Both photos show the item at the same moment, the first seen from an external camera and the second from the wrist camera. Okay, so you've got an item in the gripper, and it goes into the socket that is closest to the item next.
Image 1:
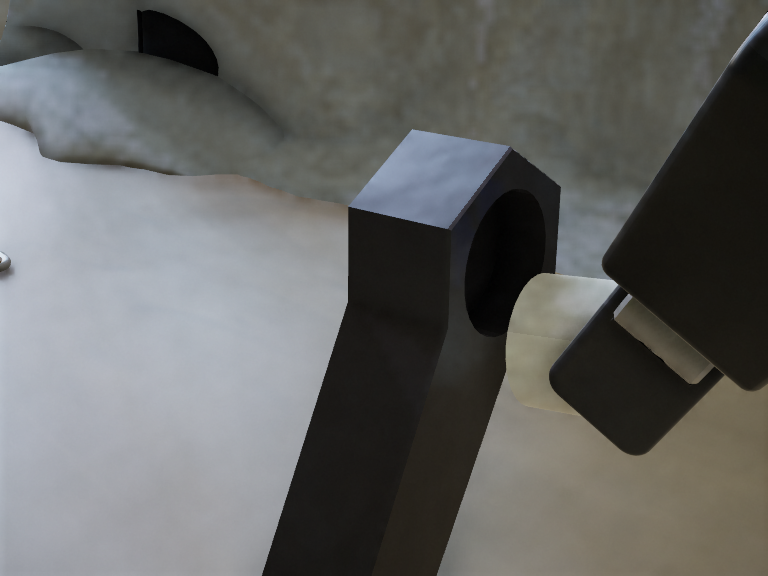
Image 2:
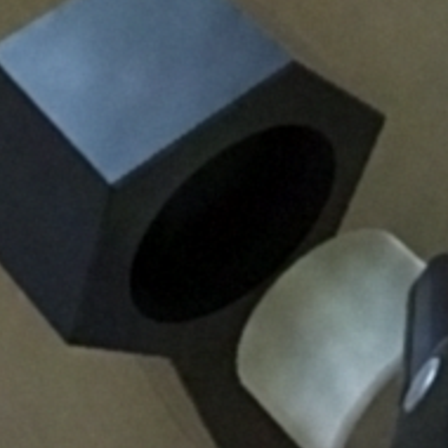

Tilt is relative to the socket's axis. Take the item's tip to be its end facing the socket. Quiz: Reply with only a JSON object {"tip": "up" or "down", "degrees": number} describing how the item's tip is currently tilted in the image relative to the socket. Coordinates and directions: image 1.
{"tip": "down", "degrees": 6.6}
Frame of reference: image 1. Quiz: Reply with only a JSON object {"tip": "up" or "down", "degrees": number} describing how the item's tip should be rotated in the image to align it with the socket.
{"tip": "up", "degrees": 6.6}
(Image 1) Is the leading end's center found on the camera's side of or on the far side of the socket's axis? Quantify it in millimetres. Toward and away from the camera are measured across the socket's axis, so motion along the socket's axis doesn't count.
2.0 mm to the far side
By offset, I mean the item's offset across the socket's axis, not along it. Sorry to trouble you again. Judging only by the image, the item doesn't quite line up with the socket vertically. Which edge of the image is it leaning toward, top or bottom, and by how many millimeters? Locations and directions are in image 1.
Bottom, 12.8 mm
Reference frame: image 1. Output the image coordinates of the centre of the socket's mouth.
(506, 263)
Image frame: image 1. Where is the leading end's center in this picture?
(538, 339)
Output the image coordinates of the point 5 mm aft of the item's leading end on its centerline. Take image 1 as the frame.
(562, 343)
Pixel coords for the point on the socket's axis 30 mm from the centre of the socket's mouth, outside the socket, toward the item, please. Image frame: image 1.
(647, 297)
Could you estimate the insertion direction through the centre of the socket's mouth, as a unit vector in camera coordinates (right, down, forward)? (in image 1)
[-0.79, -0.22, 0.57]
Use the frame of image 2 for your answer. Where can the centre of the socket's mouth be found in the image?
(237, 227)
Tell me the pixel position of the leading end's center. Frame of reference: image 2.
(324, 315)
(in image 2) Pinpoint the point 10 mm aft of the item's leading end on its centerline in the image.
(375, 365)
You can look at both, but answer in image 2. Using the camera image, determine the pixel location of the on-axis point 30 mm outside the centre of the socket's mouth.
(407, 403)
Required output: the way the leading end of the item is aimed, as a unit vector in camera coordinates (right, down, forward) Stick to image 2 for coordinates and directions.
[-0.64, -0.59, 0.48]
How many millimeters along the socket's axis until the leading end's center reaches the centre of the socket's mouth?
9.9 mm
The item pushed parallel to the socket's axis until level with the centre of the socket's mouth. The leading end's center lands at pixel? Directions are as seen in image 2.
(274, 263)
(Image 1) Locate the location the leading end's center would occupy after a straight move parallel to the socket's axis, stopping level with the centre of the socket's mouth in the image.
(495, 327)
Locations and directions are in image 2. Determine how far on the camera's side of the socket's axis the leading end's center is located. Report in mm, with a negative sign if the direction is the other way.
-13.0
